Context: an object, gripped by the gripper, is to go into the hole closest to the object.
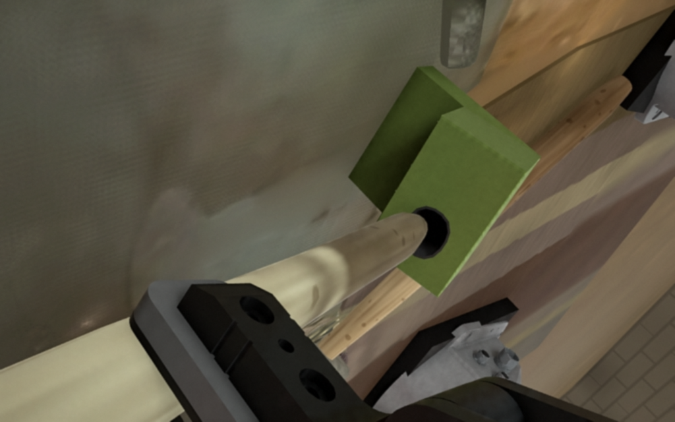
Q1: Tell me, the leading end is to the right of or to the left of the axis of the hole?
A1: Left

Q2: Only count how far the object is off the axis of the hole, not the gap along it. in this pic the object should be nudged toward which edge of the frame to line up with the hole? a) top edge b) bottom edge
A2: b

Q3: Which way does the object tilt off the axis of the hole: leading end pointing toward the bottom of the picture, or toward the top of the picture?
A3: Down

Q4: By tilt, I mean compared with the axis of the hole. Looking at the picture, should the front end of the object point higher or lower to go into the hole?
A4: higher

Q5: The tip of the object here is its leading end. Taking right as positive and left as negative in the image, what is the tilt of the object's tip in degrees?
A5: -4°

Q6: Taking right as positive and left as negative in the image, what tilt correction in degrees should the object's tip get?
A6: 4°

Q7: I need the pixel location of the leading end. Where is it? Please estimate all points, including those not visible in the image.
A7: [411, 230]

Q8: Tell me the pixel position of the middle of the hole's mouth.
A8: [425, 232]

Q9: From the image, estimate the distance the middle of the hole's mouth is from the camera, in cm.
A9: 29.4 cm

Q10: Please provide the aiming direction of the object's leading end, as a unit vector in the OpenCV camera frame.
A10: [0.36, -0.11, 0.93]

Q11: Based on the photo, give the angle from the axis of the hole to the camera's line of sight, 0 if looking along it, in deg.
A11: 24°

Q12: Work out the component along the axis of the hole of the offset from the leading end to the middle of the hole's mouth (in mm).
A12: 3.7 mm

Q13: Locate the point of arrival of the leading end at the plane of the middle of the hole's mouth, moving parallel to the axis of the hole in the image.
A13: [414, 228]
